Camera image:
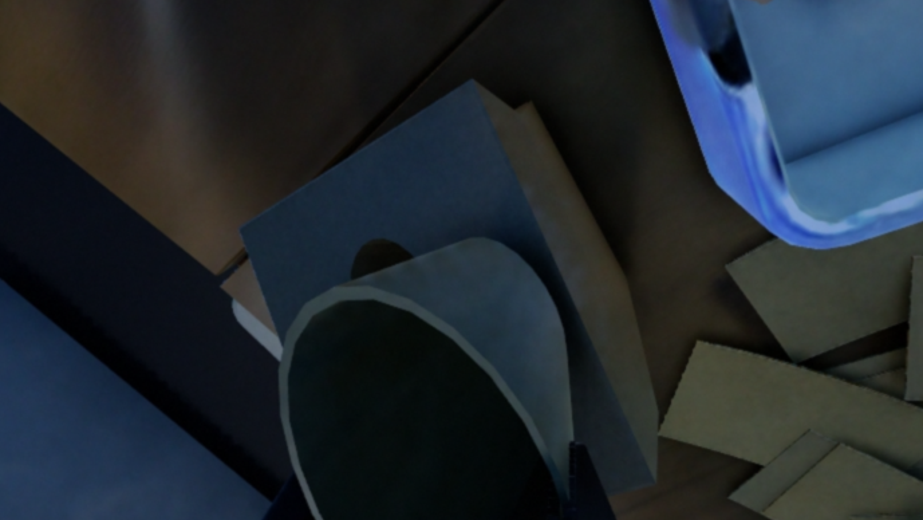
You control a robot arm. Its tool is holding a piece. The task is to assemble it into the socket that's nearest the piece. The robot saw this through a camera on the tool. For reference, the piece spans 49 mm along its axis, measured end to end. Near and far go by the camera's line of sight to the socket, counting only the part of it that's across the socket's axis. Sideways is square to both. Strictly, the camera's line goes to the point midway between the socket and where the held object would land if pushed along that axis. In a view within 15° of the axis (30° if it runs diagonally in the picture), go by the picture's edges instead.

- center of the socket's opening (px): (399, 321)

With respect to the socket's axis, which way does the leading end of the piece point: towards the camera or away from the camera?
away

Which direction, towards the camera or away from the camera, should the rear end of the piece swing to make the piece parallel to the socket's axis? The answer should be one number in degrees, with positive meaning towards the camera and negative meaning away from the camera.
-6

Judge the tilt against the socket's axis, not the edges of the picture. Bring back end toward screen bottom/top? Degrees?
Toward screen top, 12°

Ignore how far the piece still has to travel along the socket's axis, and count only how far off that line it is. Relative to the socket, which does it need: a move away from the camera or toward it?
away

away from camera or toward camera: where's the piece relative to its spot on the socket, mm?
toward camera, 28.6 mm
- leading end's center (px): (506, 318)
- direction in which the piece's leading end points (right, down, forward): [0.15, -0.18, 0.97]
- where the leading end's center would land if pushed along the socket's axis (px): (516, 312)
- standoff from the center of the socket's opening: 0.68 cm
